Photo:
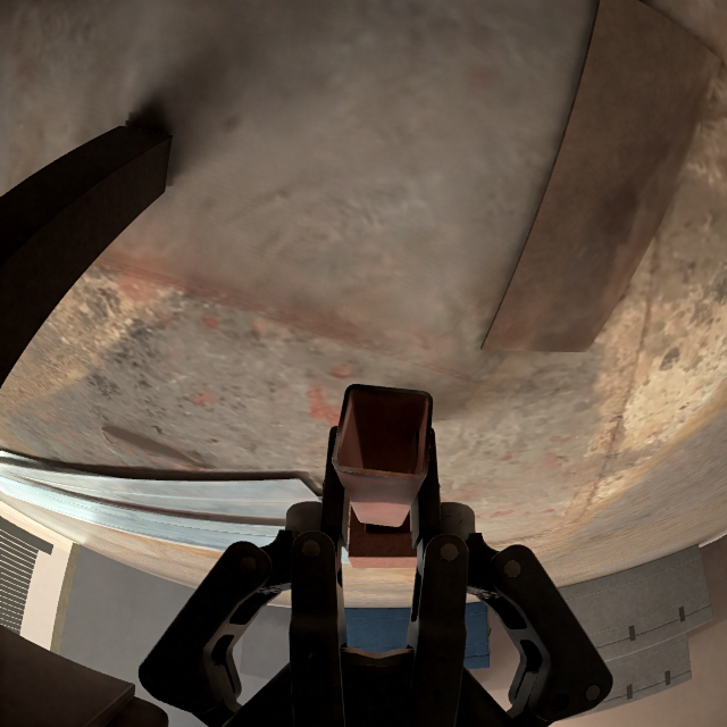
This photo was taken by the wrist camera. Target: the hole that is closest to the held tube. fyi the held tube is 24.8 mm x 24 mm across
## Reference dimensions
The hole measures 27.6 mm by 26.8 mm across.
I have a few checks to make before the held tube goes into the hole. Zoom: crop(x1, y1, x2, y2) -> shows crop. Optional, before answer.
crop(280, 380, 490, 590)
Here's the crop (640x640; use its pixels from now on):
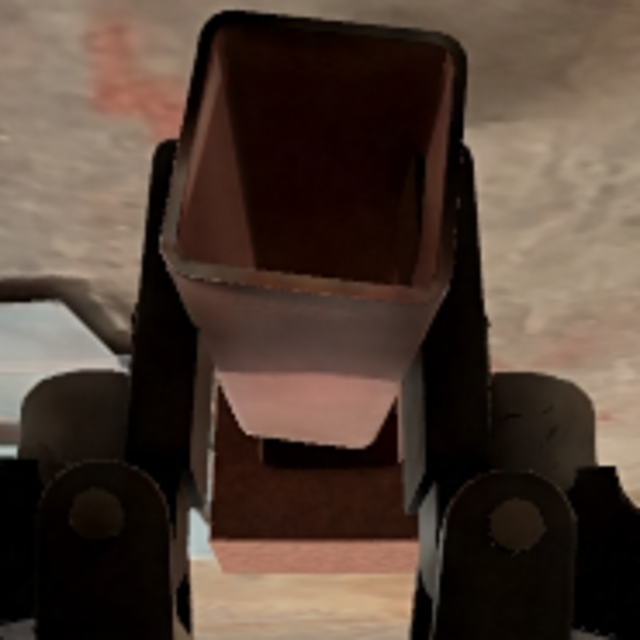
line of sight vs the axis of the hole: 18.6 degrees
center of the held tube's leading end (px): [314, 373]
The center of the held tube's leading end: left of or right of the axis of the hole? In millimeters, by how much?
3 mm left
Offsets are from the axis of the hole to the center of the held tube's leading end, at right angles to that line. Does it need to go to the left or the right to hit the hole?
right
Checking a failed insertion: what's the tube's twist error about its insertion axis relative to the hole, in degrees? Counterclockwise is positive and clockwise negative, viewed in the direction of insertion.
-7.1°
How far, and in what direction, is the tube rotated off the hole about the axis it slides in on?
7.1 degrees clockwise
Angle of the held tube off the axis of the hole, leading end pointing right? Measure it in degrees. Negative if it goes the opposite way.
-0.6
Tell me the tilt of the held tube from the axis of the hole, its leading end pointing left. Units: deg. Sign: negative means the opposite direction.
0.6
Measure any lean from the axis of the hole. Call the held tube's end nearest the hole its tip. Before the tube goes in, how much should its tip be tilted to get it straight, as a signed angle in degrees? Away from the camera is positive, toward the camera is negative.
-9.8°
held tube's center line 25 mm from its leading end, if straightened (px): [313, 318]
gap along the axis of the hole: 14 mm
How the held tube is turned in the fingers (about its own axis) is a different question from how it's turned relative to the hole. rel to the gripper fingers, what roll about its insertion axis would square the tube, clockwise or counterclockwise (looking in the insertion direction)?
counterclockwise
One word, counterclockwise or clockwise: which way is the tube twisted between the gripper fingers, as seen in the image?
clockwise
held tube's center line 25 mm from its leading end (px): [315, 345]
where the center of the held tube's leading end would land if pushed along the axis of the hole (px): [314, 398]
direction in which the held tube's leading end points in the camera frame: [0.04, 0.53, 0.85]
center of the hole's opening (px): [331, 397]
